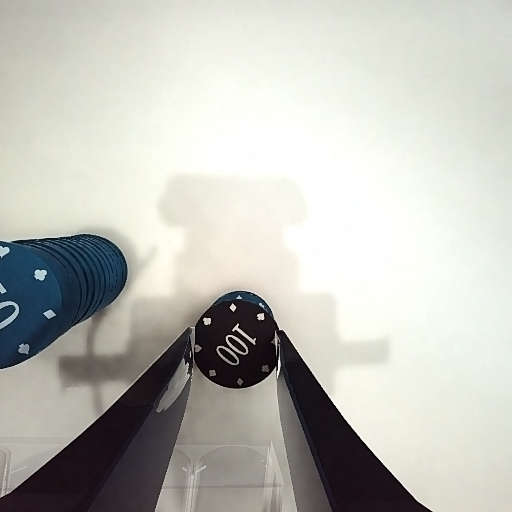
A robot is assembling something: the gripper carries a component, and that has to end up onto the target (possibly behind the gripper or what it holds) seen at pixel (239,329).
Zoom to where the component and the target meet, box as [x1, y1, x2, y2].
[160, 270, 310, 420]
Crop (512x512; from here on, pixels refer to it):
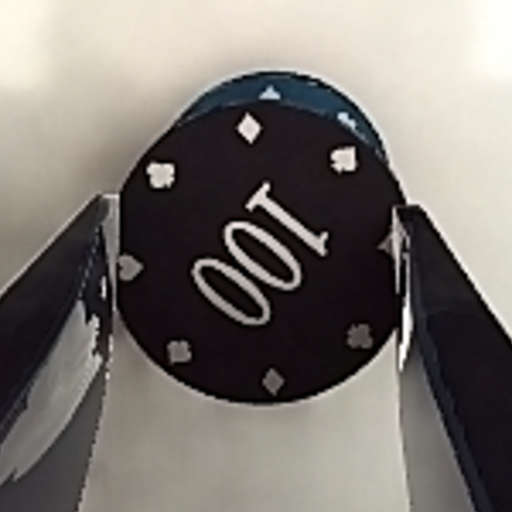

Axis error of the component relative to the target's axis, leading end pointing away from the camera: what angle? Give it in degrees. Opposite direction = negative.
-3

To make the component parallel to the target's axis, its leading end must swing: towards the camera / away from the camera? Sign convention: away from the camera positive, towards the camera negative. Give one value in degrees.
3

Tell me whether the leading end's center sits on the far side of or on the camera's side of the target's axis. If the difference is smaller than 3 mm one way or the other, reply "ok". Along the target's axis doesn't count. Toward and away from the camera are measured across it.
ok

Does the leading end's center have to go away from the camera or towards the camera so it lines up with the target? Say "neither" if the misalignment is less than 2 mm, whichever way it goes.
neither

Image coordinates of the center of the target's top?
[270, 201]

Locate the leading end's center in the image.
[262, 246]

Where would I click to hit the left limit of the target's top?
[145, 229]

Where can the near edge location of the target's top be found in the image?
[248, 79]

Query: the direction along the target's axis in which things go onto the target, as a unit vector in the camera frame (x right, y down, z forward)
[-0.13, 0.01, 0.99]

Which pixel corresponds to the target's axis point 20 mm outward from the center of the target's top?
[280, 246]

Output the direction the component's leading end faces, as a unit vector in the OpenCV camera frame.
[0.00, -0.06, 1.00]

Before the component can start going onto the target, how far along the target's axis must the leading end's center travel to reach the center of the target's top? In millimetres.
22.7 mm

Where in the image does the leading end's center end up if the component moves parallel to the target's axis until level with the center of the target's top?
[255, 196]

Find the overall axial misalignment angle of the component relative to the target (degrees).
8°
